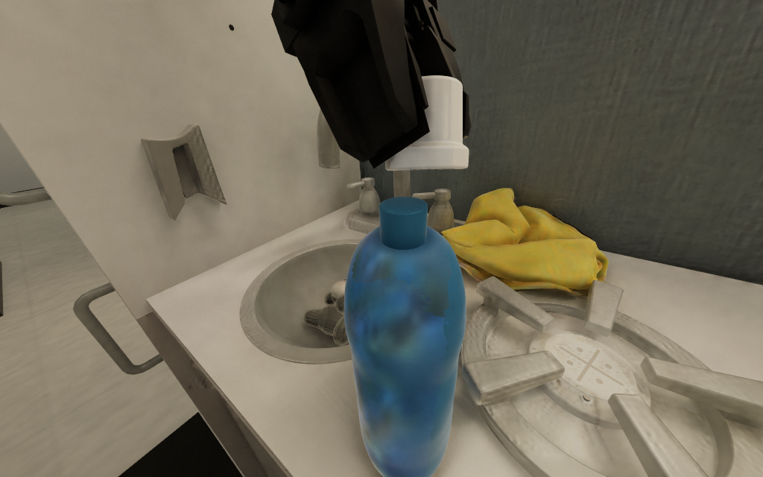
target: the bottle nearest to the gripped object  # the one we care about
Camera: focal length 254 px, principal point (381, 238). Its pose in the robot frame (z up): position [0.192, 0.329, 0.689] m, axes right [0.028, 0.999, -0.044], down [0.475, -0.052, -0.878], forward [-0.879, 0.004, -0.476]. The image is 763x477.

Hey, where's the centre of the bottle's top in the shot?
(403, 204)
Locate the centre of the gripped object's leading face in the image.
(425, 169)
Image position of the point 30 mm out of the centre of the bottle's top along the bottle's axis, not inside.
(402, 95)
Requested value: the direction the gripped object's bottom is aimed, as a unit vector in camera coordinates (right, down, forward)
[0.02, 0.97, 0.25]
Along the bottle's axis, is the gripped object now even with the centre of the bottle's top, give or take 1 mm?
no
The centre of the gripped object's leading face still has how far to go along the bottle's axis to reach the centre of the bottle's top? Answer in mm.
9.2 mm
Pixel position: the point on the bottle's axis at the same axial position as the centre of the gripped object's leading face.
(403, 175)
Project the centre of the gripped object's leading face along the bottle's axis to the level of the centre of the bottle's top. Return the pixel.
(424, 197)
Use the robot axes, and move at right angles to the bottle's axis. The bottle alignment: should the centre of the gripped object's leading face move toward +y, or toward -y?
-y
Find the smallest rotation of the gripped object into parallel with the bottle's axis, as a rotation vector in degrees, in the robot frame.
[2, 14, 0]
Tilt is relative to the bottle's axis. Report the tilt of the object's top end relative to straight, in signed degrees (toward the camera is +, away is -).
-14°
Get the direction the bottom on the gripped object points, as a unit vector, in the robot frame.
[0.25, -0.03, -0.97]
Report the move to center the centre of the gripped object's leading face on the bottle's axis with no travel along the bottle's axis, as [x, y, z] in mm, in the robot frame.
[5.2, -7.7, 0.0]
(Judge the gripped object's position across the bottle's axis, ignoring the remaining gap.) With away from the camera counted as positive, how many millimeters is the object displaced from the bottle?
6.3 mm
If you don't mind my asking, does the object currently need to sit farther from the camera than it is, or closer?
closer
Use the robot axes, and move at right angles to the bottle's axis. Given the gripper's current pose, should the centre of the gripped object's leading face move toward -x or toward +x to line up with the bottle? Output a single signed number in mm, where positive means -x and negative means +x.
-5.2
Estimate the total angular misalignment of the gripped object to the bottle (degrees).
14
